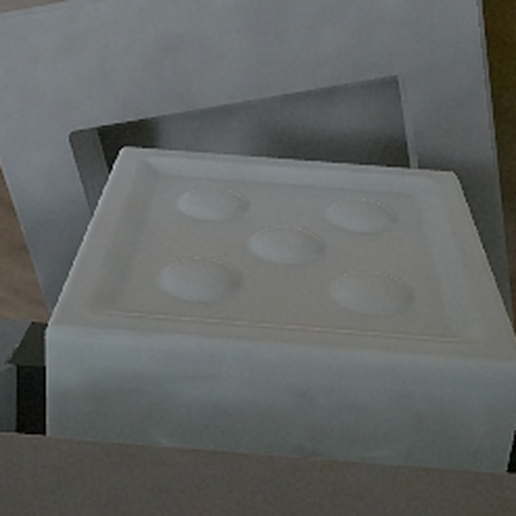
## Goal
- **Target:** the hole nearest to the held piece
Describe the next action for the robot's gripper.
Turn the held piece 15 deg counterclockwise, as seen from its tail end. Shift the held piece 1.9 mm left and 3.8 mm closer to the camera. Then slide it straight in.
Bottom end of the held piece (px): (275, 302)
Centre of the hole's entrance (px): (264, 250)
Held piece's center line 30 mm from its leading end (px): (272, 414)
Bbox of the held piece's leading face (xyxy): [116, 143, 457, 442]
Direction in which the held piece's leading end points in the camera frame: [0.04, -0.39, 0.92]

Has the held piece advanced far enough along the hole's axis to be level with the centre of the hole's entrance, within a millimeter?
No
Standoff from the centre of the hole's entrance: 10.5 mm
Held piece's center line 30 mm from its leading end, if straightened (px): (276, 419)
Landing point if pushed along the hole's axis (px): (275, 269)
